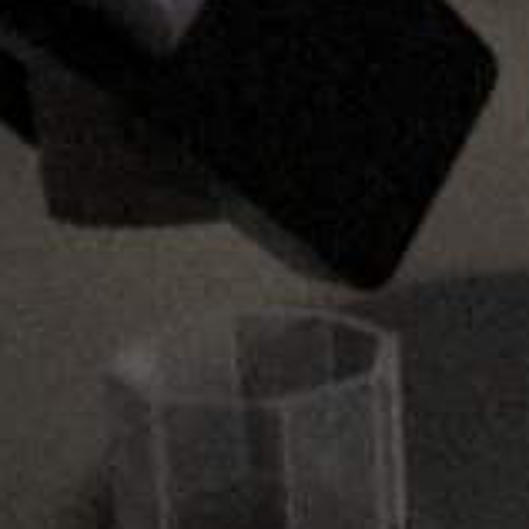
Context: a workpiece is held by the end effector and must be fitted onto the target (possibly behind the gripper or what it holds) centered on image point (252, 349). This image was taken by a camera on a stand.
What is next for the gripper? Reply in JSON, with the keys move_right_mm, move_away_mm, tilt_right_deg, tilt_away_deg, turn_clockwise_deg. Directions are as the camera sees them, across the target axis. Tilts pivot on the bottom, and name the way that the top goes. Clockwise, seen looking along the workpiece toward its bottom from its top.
{"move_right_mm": 2.4, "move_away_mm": -5.8, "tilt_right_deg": 4, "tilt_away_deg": 5, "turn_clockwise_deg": 0}
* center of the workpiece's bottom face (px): (215, 181)
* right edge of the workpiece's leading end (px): (384, 157)
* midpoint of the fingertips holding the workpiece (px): (280, 160)
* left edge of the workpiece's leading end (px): (49, 205)
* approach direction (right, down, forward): [0.07, 0.99, 0.14]
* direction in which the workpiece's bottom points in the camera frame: [0.15, 0.96, 0.22]
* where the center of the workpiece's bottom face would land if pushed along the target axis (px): (225, 331)
